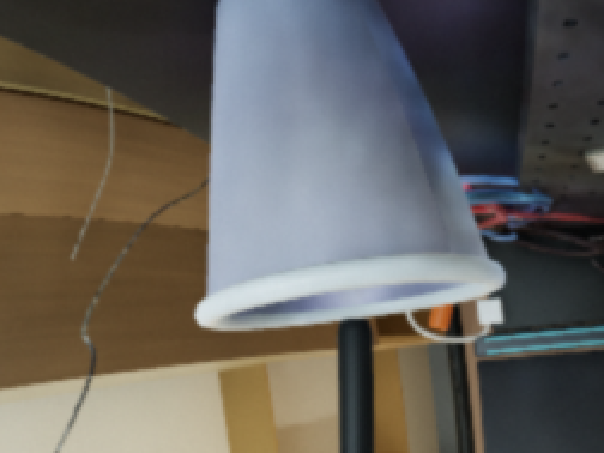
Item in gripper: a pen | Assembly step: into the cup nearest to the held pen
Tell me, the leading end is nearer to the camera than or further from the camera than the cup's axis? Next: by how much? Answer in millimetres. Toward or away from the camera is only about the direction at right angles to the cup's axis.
Hard to tell from this view: probably between 15.0 mm nearer and 14.0 mm further. I'd look again from closer, or from another side.

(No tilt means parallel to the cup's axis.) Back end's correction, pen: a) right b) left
a

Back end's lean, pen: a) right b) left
b
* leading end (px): (354, 320)
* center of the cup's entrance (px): (352, 307)
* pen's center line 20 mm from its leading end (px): (355, 386)
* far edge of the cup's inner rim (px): (353, 318)
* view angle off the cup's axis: 84°
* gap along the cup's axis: 3.2 mm
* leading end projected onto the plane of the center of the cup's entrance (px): (352, 310)
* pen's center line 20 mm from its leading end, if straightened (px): (363, 386)
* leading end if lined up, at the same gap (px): (353, 318)
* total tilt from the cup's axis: 7°
